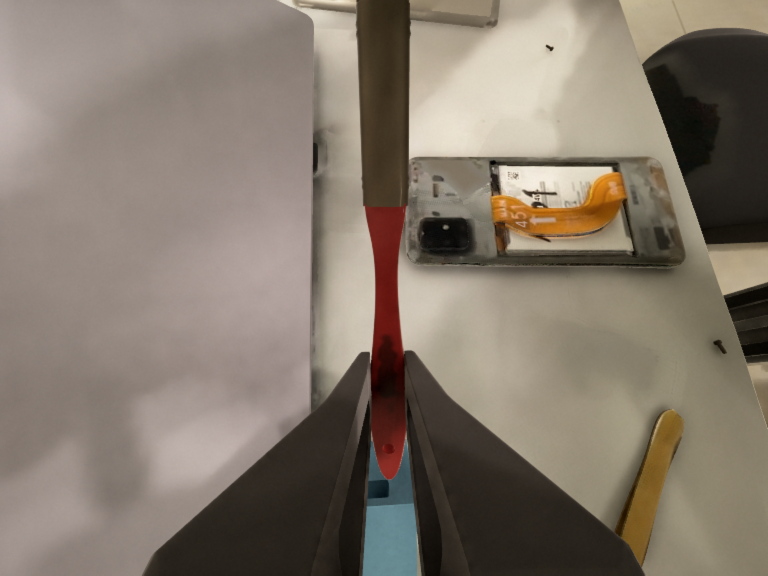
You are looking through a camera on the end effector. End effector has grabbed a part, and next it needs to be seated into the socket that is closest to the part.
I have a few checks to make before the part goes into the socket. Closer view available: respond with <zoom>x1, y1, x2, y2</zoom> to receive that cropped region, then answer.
<zoom>300, 370, 460, 530</zoom>
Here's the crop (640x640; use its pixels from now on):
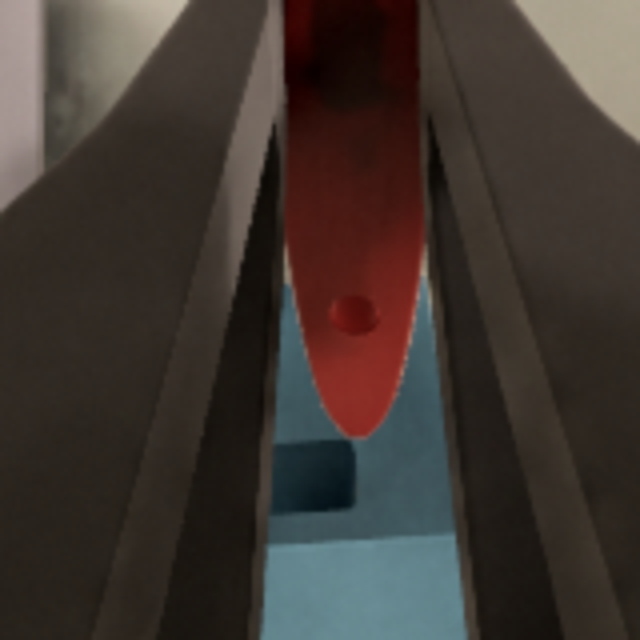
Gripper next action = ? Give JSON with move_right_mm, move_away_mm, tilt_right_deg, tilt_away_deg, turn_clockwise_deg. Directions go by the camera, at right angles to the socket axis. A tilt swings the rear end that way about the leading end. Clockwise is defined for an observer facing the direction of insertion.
{"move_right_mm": -8.0, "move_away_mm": -0.3, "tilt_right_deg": -1, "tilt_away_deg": 3, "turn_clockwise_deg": -7}
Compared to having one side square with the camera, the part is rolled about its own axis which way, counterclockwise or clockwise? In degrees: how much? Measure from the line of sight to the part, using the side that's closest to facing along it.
4 degrees clockwise
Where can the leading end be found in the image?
(358, 419)
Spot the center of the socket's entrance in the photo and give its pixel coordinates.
(272, 478)
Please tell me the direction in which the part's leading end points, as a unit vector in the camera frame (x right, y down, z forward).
[0.02, 0.94, 0.34]
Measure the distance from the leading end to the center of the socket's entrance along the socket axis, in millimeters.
6
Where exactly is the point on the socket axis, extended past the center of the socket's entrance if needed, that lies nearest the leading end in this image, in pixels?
(269, 428)
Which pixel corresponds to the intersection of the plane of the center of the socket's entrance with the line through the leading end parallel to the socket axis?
(359, 469)
